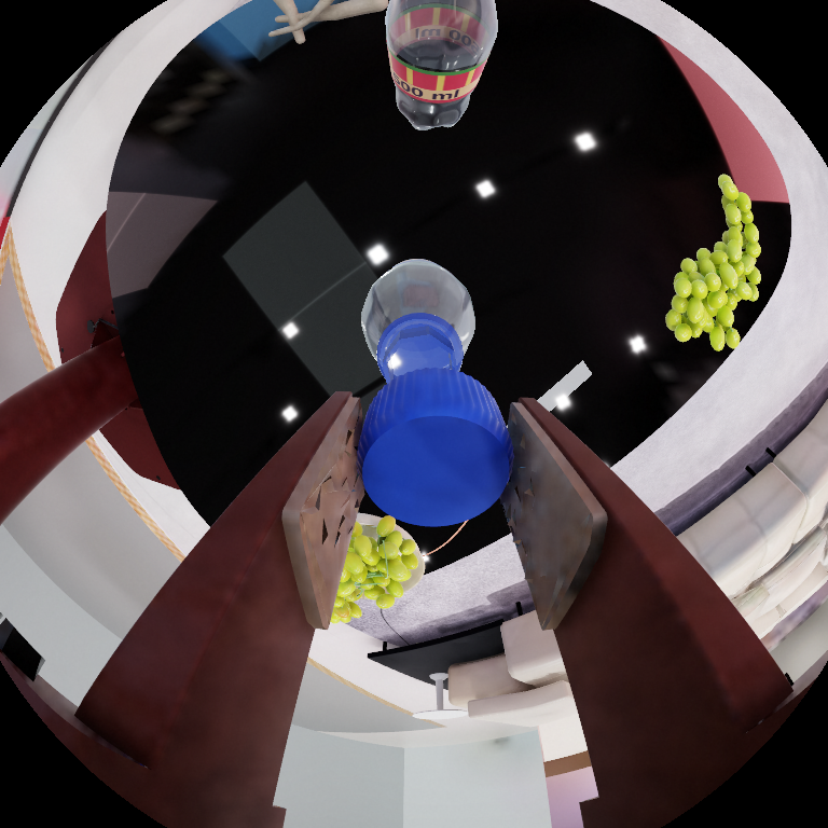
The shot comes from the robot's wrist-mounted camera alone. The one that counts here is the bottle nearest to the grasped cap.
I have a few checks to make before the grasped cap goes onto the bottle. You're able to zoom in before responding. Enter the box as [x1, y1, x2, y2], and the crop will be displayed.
[290, 230, 550, 490]
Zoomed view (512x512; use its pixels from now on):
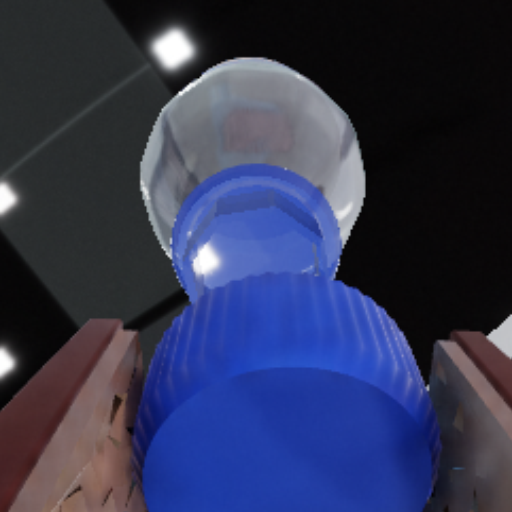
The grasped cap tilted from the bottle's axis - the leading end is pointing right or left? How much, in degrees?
right, 1 deg
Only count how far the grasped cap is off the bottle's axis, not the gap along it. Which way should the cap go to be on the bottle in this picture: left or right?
left
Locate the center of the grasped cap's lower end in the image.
(282, 396)
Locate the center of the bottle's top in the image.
(257, 279)
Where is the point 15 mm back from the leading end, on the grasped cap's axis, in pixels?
(287, 484)
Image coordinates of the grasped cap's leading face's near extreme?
(275, 271)
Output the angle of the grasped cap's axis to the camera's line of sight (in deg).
34 deg
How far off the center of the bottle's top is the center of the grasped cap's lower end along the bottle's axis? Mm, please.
37.2 mm
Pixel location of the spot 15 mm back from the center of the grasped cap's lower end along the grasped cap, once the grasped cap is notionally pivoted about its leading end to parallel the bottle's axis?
(290, 478)
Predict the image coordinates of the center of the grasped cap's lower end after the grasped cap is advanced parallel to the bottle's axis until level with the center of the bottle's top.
(271, 279)
